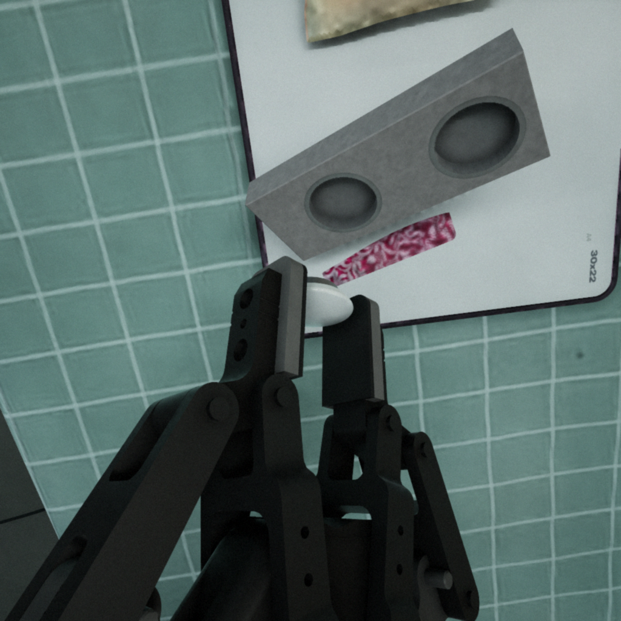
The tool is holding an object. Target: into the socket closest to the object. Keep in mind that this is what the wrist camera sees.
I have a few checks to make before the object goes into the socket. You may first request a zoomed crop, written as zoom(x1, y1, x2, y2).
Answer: zoom(160, 100, 430, 370)
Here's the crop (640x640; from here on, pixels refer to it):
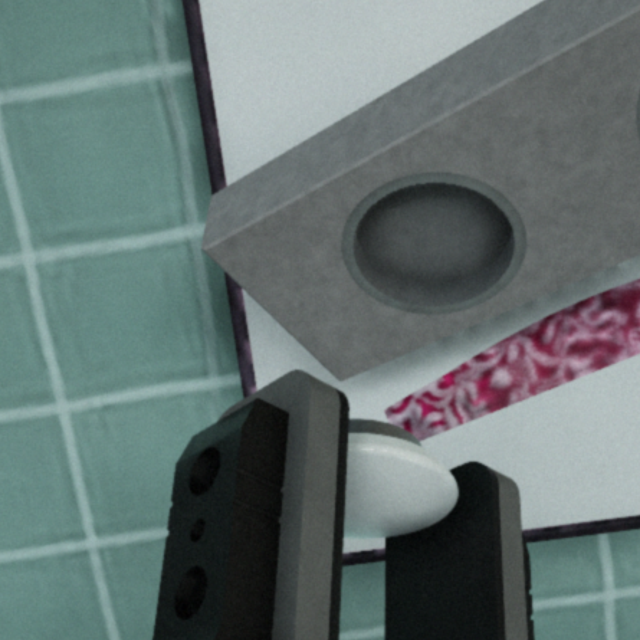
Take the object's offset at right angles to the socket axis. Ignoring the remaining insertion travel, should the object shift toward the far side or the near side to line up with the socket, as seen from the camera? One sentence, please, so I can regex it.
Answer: It should shift toward the far side.
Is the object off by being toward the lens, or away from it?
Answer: Toward the lens, 10.8 mm.
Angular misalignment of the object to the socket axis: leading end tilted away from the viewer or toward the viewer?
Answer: Toward
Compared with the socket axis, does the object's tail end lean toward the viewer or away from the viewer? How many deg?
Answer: 8° away
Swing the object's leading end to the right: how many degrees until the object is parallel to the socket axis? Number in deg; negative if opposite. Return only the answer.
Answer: 1
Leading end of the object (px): (358, 451)
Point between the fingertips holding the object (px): (369, 487)
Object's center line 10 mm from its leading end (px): (356, 512)
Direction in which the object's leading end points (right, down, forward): [0.02, -0.90, 0.43]
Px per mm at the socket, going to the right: 5.3
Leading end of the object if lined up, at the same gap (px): (431, 494)
